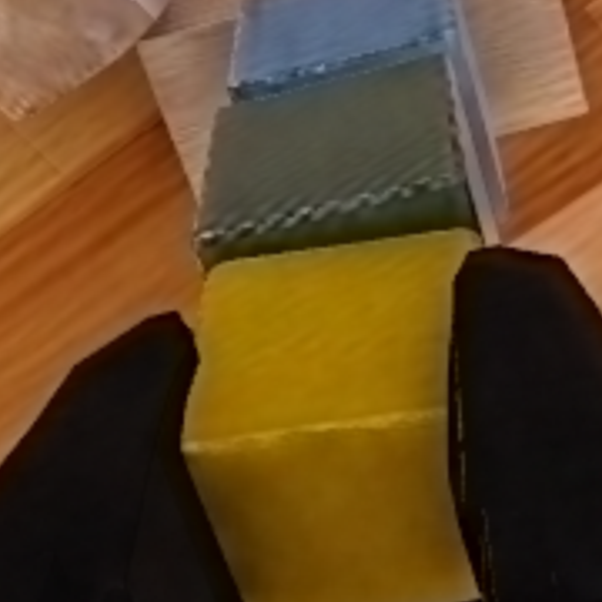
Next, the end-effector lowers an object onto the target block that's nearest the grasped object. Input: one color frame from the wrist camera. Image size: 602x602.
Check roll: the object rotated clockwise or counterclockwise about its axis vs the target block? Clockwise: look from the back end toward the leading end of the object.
clockwise

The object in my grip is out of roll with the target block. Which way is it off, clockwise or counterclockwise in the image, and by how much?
Clockwise, by 6°.

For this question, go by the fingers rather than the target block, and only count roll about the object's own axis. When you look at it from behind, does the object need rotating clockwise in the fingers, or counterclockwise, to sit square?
counterclockwise

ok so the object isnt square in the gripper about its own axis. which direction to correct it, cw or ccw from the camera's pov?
ccw
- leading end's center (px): (365, 353)

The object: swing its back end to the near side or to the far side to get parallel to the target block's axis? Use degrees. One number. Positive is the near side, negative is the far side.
-1
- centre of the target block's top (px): (364, 318)

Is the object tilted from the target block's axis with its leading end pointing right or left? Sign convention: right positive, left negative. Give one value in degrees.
1

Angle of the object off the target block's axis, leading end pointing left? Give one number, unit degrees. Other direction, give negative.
-1
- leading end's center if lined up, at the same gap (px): (364, 325)
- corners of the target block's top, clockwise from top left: (185, 241), (466, 171), (528, 388), (270, 453)

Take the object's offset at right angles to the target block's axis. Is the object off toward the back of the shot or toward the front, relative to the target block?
Toward the back

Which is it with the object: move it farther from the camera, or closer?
Move it closer to the camera, 4 mm.

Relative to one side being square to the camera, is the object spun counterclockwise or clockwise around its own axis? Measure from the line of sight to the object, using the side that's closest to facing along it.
counterclockwise
